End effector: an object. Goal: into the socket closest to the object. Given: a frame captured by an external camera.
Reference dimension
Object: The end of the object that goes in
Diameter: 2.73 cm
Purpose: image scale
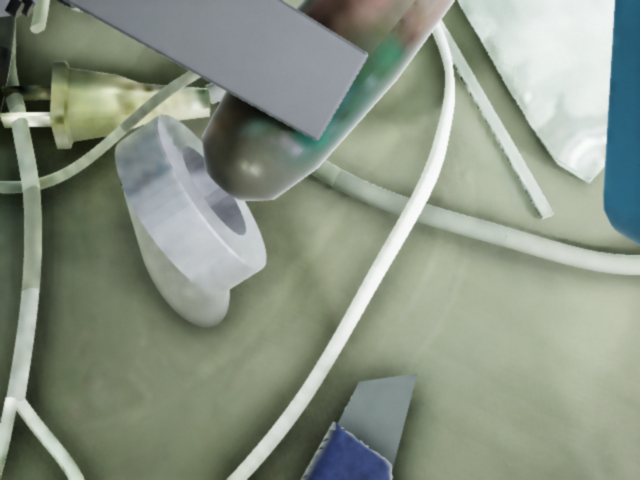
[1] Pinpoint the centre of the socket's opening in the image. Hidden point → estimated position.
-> [215, 190]
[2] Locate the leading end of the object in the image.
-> [222, 186]
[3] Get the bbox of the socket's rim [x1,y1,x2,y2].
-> [182, 146, 246, 235]
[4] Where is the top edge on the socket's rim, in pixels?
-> [185, 146]
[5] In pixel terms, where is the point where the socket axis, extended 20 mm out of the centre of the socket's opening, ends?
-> [274, 151]
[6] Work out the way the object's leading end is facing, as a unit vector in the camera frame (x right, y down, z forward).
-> [-0.67, 0.71, 0.22]
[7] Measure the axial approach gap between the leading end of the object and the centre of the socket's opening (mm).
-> 2.7 mm
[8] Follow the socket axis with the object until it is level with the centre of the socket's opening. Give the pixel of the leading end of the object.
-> [214, 191]
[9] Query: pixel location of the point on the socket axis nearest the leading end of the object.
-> [223, 185]
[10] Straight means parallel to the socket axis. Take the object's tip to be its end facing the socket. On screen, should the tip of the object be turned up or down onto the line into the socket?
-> up
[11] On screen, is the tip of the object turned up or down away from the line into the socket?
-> down
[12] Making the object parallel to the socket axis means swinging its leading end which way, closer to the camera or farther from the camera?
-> Closer
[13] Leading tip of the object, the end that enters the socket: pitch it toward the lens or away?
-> Toward the lens
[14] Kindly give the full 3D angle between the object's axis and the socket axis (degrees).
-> 14.8°
